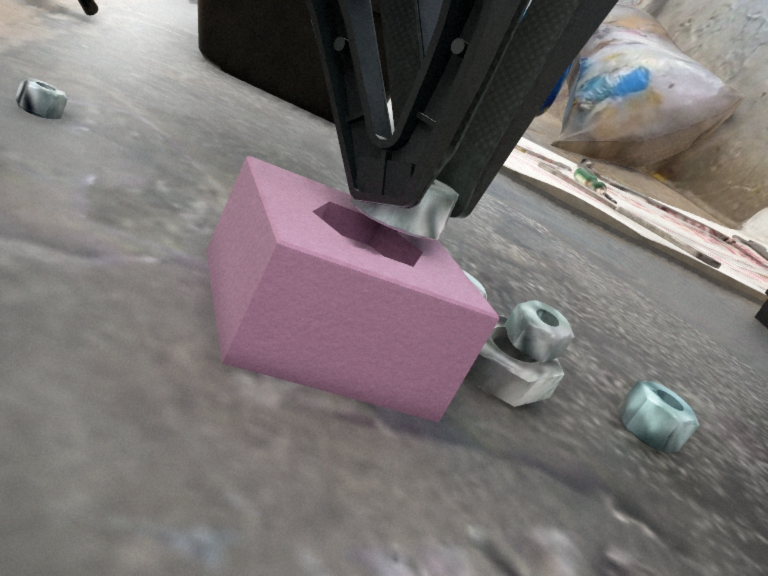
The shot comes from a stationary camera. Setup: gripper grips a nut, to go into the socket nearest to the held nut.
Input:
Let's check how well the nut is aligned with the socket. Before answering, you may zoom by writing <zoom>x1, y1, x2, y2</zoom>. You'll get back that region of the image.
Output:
<zoom>270, 120, 500, 350</zoom>
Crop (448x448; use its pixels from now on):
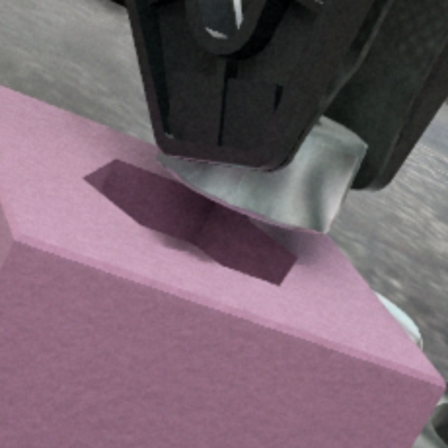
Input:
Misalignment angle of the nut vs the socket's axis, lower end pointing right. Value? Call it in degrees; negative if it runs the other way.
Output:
+5
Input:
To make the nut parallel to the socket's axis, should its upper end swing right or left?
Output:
Right
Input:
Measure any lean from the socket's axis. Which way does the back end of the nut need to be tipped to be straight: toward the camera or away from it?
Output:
The back end needs to be tipped toward the camera.
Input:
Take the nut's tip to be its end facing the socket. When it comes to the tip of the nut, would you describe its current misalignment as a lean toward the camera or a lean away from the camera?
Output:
Toward
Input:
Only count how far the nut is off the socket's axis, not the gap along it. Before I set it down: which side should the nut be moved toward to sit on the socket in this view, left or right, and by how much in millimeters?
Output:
Left, 4 millimeters
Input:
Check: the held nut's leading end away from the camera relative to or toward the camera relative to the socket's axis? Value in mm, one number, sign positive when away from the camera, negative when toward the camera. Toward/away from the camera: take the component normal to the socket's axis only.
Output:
+7
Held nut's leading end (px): (245, 196)
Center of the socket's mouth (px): (194, 219)
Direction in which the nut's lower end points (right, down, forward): [-0.37, 0.89, 0.27]
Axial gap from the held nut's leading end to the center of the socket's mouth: 3 mm
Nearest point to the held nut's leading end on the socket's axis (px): (205, 195)
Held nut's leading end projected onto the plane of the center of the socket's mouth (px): (234, 219)
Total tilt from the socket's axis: 5 deg
